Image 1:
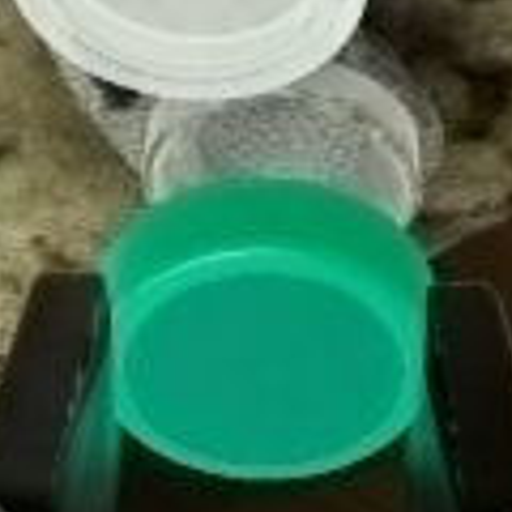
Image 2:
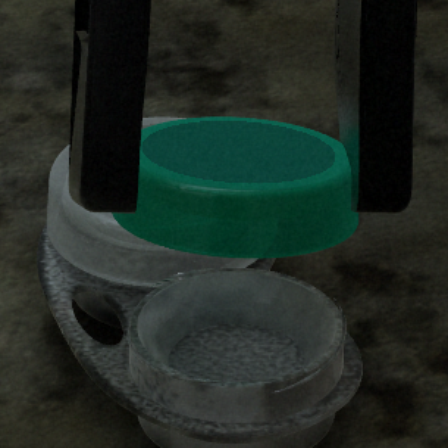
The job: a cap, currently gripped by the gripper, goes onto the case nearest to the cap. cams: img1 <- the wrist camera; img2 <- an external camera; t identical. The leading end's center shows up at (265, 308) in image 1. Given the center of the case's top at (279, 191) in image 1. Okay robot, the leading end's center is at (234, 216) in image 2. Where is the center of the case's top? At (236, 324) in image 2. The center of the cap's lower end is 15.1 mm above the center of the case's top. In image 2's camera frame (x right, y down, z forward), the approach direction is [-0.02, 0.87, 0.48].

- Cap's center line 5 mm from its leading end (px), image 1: (264, 347)
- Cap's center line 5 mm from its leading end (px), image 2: (237, 178)
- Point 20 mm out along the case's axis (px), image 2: (237, 189)
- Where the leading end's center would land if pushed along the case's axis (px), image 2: (234, 317)
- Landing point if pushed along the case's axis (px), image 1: (277, 180)
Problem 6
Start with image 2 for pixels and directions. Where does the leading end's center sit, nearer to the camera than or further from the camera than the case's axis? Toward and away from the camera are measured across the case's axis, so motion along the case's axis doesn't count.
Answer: Further
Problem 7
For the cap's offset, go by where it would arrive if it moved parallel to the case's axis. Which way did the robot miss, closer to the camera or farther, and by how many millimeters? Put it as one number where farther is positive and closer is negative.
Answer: +1.7 mm
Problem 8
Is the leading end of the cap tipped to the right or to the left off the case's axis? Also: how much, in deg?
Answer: Left, 2.9 degrees
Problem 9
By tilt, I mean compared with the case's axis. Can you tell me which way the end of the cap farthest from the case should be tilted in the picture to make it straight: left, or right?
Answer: Left
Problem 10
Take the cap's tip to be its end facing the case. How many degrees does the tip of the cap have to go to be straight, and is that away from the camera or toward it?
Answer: 12.3°, away from the camera
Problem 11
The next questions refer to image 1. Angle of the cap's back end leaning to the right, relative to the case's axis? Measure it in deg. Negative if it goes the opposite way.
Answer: 3.1
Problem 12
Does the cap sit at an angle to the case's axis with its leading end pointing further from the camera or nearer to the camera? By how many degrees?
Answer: Further, 12.3 degrees
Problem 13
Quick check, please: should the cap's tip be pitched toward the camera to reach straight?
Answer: Yes
